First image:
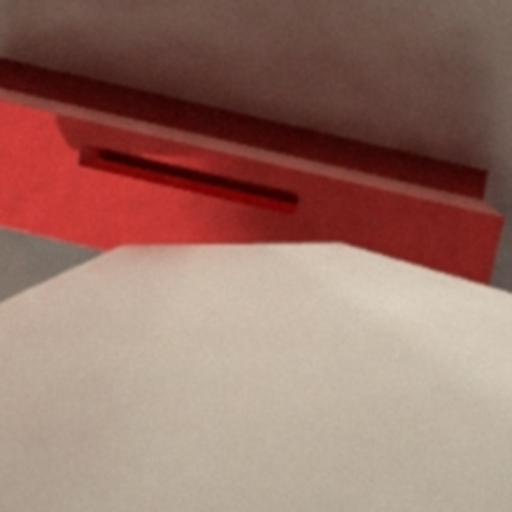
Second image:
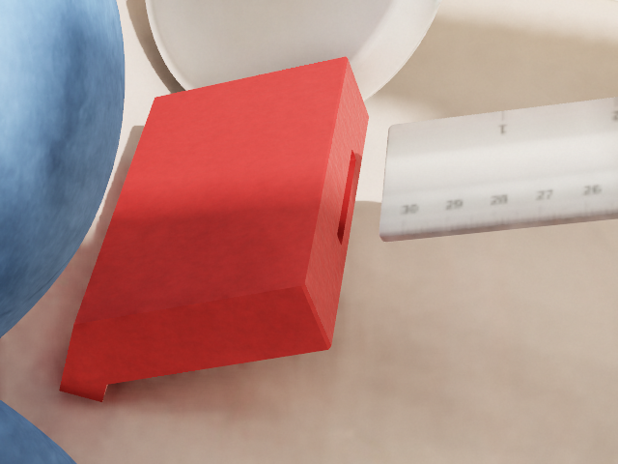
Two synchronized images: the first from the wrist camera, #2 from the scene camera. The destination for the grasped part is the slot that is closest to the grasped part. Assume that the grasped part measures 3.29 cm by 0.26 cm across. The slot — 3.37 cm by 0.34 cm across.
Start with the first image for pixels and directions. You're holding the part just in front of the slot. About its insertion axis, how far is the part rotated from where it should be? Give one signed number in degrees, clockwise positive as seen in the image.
-13.7°

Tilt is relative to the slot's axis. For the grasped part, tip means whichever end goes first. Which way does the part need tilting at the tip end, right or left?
Right

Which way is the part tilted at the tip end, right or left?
Left

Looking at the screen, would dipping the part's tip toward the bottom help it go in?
No

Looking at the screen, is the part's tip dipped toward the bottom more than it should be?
Yes

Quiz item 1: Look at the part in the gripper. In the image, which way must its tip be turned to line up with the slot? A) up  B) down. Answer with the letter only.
A

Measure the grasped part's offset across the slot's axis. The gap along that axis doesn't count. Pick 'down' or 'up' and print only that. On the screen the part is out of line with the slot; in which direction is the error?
down

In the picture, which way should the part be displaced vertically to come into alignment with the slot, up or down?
Up

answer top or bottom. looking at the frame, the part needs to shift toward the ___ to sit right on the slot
top

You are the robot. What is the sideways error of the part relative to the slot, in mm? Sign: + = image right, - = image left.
+7.1 mm

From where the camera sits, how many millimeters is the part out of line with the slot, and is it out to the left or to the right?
7.1 mm, to the right

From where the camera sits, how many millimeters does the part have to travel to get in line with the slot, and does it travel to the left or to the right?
7.1 mm, to the left
